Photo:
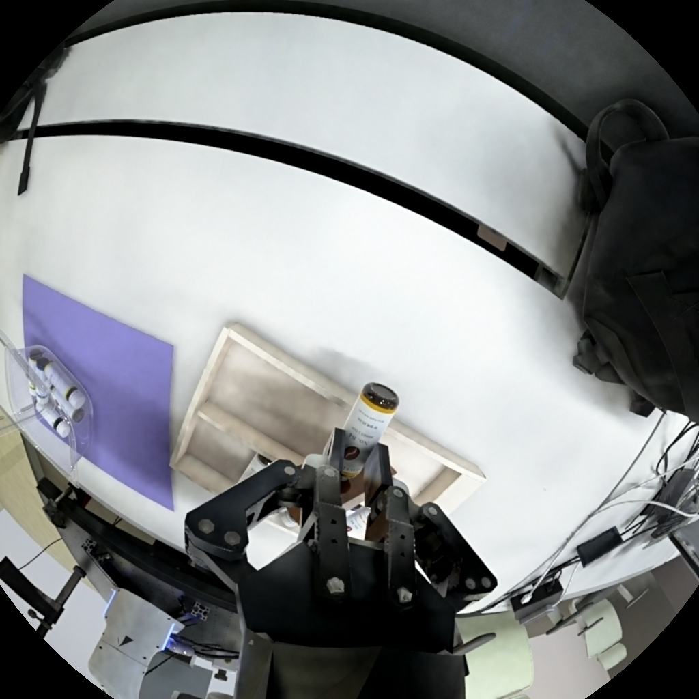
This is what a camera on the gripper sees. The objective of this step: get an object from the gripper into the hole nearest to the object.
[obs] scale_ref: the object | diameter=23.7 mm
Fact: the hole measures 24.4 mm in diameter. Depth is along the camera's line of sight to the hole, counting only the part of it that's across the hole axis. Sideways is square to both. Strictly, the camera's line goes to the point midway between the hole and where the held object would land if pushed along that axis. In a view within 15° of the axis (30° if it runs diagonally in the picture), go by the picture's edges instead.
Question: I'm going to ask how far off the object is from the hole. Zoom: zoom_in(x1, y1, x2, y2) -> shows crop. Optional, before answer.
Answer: zoom_in(290, 360, 480, 550)
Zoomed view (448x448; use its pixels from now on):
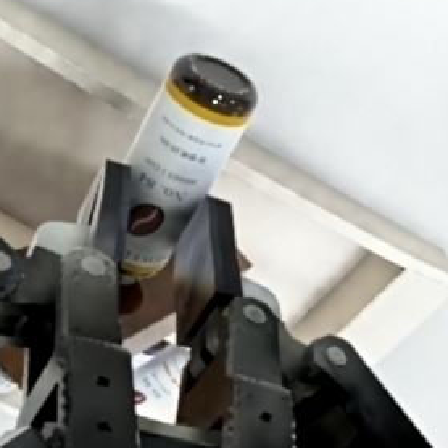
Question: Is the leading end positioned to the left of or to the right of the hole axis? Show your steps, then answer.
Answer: Leading end at (117, 264), hole at (109, 281)
Gap along the axis ≈ 8.4 mm
Pushed straight in, it lands at (102, 280)
Its miss has a component of 6.4 px to the left
Scale that way ≈ 3.31 px/mm
Offset = 6.4 / 3.31 = 1.9 mm
=> Left
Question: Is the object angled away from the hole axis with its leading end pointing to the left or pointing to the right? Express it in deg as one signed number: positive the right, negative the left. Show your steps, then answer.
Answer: Leading end at (117, 264)
50 mm back along its center line: (188, 134)
If it were straight, that would be at (222, 147)
The difference has a component of 33.3 px to the left
At about 3.82 px/mm, that's 33.3 / 3.82 = 8.7 mm
Its rear end leans asin(8.7 / 50) = 10° that way, so its leading end points to the right
=> 10
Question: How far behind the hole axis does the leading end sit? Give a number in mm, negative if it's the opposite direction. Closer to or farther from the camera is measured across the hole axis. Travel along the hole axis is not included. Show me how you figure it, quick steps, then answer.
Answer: Leading end at (117, 264), hole at (109, 281)
Gap along the axis ≈ 8.4 mm
Pushed straight in, it lands at (102, 280)
Its miss has a component of 4.1 px toward the viewer
Scale that way ≈ 1.96 px/mm
Offset = 4.1 / 1.96 = 2.1 mm
=> -2.1
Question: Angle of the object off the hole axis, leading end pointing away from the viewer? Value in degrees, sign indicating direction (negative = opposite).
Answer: 6
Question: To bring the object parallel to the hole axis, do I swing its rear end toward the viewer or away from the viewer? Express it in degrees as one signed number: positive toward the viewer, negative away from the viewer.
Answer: -6
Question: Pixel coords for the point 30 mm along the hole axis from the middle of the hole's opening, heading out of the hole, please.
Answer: (167, 219)
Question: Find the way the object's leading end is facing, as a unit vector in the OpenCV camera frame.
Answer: [-0.38, 0.87, 0.31]
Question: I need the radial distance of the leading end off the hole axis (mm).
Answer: 2.8 mm
